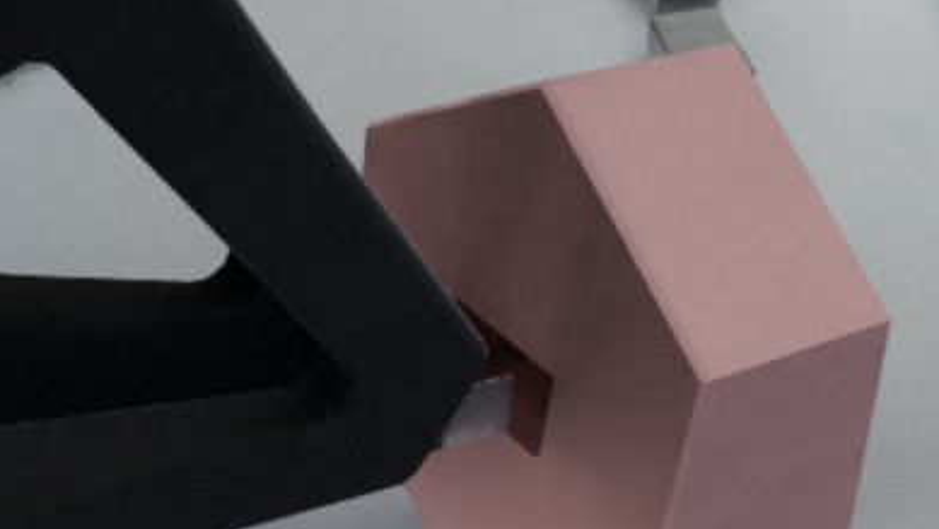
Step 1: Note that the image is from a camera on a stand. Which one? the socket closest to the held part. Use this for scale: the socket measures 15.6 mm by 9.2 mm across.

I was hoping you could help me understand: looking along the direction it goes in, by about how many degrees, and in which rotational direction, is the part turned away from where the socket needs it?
7° counterclockwise
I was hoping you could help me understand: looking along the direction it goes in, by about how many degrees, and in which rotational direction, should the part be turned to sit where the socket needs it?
7° clockwise
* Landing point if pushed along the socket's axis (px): (493, 372)
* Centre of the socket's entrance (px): (495, 377)
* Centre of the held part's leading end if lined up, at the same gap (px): (475, 383)
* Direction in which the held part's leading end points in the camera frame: [0.85, -0.27, 0.45]
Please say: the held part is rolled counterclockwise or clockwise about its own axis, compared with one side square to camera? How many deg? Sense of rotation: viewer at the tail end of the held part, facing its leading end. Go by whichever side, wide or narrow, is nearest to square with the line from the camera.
31° clockwise
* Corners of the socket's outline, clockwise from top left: (453, 295), (554, 378), (538, 461), (442, 376)
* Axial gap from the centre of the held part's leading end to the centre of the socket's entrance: 2.4 mm
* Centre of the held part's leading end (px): (472, 378)
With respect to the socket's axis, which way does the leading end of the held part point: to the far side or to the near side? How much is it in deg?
2° to the near side
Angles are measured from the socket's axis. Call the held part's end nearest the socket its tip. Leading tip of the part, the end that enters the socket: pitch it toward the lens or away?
Away
